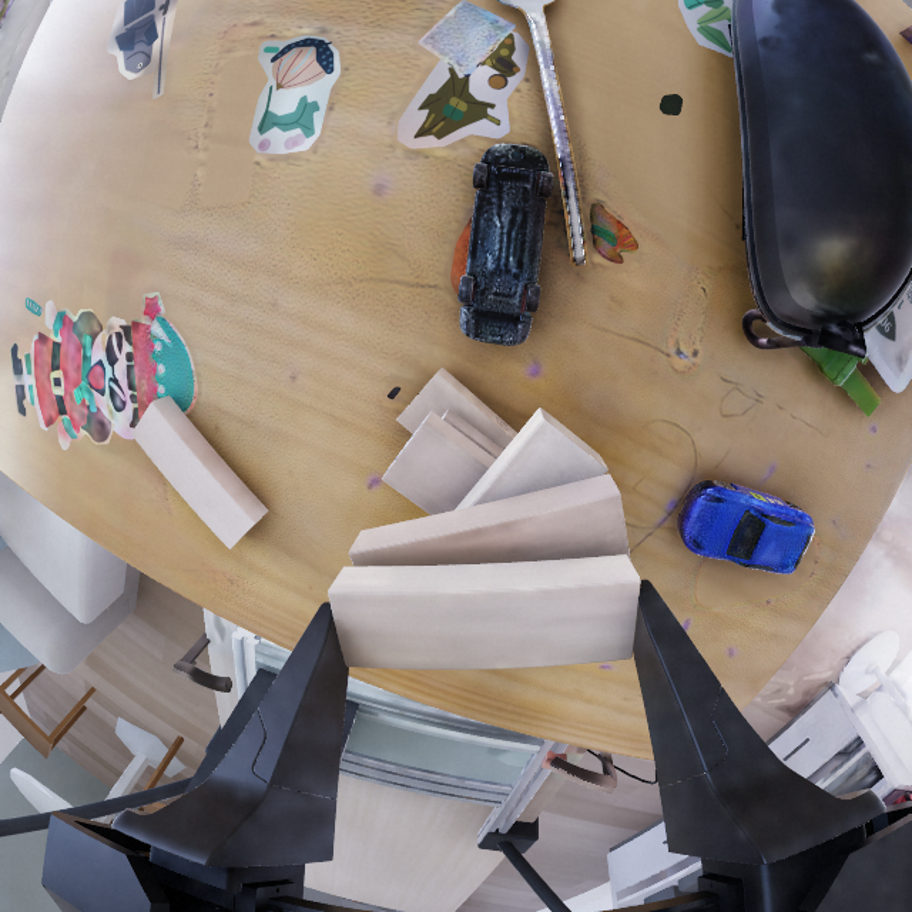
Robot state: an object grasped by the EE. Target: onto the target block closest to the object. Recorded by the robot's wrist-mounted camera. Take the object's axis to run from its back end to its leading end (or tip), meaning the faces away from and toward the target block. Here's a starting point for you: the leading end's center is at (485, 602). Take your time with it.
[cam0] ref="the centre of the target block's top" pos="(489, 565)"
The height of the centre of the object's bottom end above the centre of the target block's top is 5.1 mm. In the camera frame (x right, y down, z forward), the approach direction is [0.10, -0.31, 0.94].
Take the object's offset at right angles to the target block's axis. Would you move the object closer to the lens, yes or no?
Yes
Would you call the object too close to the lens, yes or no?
No
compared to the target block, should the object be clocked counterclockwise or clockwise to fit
counterclockwise
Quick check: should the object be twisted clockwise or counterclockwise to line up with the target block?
counterclockwise
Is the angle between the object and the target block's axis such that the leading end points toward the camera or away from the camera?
away
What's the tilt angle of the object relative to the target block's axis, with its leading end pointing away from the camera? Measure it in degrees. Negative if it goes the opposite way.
4
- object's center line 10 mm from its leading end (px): (484, 623)
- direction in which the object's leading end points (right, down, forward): [0.08, -0.24, 0.97]
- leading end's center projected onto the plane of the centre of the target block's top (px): (486, 591)
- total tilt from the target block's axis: 5°
